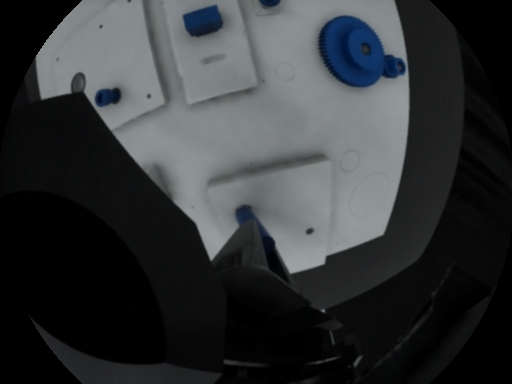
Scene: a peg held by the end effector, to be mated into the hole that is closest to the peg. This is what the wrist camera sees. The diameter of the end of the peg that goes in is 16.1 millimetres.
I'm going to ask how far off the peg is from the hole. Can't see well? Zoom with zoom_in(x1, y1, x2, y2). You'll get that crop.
zoom_in(180, 170, 280, 270)
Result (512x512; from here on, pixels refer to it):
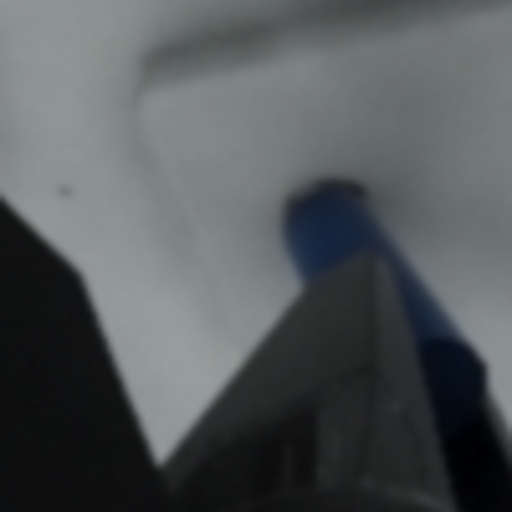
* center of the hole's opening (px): (329, 219)
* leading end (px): (328, 231)
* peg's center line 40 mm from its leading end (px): (405, 357)
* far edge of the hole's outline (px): (332, 257)
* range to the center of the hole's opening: 15.5 cm
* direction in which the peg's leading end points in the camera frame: [-0.30, -0.29, 0.91]
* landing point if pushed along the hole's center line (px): (327, 219)
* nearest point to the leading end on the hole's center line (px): (330, 231)
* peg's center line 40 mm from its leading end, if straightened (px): (344, 417)
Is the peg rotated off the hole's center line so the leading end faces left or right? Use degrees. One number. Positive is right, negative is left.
-12
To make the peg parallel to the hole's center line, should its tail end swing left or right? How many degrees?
left, 12°
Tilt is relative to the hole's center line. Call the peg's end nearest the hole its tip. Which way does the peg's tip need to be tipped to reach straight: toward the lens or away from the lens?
Toward the lens, by 13°.
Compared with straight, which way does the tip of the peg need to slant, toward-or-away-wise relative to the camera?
Toward the camera
